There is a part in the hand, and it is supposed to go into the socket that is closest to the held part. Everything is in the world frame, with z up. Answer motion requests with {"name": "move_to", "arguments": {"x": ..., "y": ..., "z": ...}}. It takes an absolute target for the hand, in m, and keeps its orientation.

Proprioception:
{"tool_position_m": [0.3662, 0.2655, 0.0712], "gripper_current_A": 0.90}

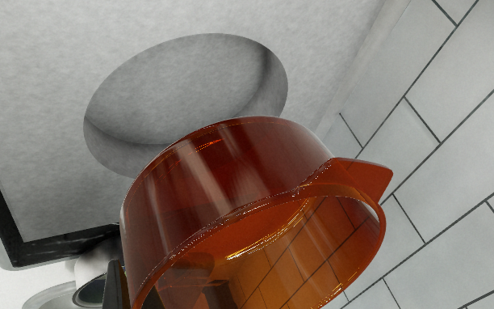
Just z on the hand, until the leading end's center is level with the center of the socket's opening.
{"name": "move_to", "arguments": {"x": 0.3662, "y": 0.2655, "z": 0.0340}}
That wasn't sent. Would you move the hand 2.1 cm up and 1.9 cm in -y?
{"name": "move_to", "arguments": {"x": 0.3662, "y": 0.2465, "z": 0.0922}}
